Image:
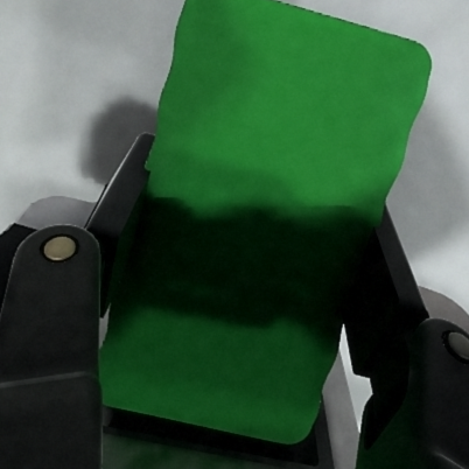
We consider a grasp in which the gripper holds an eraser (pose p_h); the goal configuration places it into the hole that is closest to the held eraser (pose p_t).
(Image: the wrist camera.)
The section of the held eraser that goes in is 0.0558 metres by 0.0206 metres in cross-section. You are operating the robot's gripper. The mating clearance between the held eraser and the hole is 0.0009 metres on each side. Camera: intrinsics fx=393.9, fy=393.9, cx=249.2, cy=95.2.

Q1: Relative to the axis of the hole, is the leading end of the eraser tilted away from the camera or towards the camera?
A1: Towards

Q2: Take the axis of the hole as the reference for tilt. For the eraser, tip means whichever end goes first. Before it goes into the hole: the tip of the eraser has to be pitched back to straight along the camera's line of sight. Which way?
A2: Away from the lens

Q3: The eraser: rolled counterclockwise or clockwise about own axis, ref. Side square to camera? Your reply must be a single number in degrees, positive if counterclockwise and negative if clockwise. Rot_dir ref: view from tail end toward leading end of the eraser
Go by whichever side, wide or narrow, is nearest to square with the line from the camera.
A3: +9

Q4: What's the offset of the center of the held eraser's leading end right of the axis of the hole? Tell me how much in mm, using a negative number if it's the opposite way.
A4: -4.1

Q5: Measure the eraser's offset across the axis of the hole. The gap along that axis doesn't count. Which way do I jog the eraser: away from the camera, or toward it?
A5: away

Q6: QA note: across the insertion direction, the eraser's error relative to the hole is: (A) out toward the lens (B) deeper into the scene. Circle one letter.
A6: A

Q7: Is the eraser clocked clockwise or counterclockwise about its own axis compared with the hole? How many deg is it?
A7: 0°

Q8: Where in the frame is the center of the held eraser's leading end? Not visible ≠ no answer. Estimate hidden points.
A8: x=201, y=392

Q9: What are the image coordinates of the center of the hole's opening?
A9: x=214, y=400

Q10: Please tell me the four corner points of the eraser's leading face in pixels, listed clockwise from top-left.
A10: x=121, y=343, x=285, y=380, x=295, y=450, x=95, y=407

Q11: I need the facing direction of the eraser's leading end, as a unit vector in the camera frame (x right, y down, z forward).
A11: [-0.27, 0.96, 0.12]

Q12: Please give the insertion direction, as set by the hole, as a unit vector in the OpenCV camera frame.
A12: [-0.25, 0.93, 0.27]

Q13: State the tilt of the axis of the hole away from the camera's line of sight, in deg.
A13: 37°

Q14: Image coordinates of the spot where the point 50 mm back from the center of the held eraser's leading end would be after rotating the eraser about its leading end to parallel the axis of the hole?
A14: x=247, y=236

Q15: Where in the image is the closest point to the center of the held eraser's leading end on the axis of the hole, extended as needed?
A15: x=218, y=387

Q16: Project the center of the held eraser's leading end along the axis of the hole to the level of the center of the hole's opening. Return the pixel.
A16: x=197, y=406

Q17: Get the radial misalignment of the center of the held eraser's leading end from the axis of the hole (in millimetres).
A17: 5.2 mm
